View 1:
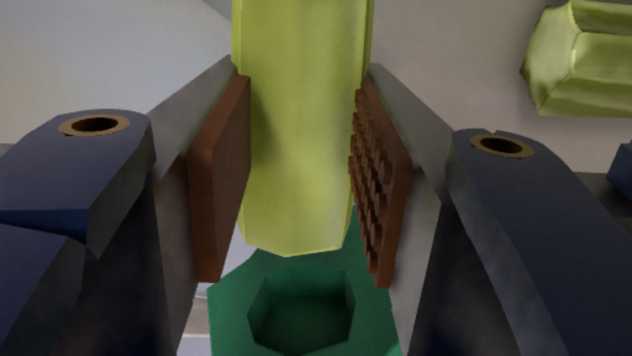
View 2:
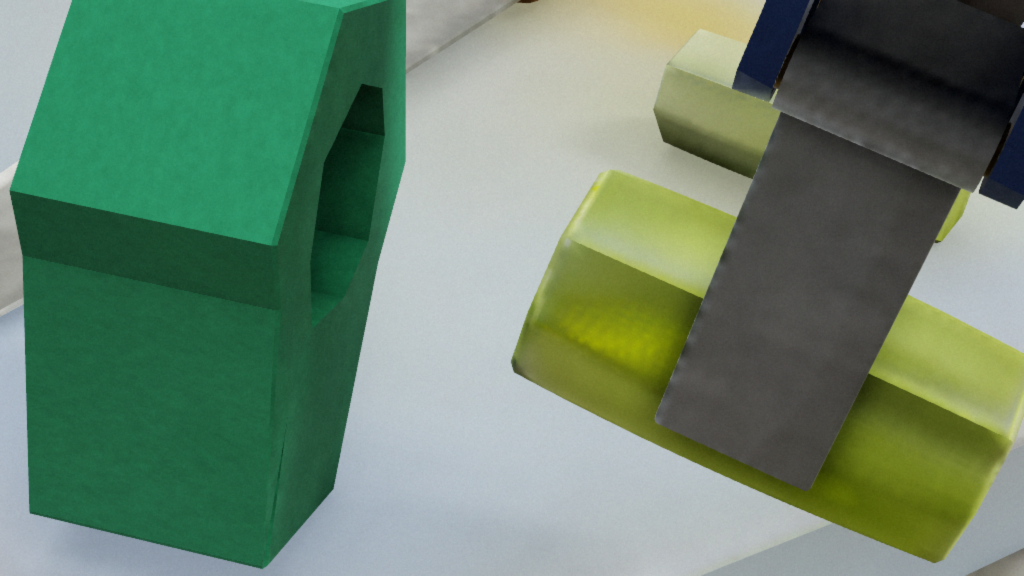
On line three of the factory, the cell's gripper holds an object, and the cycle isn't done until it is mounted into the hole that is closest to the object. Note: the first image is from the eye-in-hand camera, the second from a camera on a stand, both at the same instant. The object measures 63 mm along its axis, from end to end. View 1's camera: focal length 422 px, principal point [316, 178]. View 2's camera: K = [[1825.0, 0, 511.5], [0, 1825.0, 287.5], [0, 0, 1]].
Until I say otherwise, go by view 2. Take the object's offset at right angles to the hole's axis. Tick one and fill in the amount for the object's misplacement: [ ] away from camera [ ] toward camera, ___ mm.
Away from camera, 1.5 mm

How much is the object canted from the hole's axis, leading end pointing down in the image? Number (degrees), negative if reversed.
-13.9

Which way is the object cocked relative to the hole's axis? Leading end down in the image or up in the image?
up

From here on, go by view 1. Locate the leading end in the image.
[294, 226]

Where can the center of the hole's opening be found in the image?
[302, 307]

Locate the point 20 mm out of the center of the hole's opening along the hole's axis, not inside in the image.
[297, 262]

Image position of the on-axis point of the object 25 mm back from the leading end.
[300, 137]

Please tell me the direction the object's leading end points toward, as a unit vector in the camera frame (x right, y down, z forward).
[-0.07, 0.90, 0.42]

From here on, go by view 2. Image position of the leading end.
[562, 259]

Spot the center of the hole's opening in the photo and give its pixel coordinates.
[349, 198]

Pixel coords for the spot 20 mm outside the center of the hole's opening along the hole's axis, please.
[487, 227]

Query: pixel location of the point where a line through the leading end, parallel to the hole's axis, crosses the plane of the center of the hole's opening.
[348, 215]

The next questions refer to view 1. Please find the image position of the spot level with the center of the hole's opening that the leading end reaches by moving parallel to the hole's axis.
[302, 299]
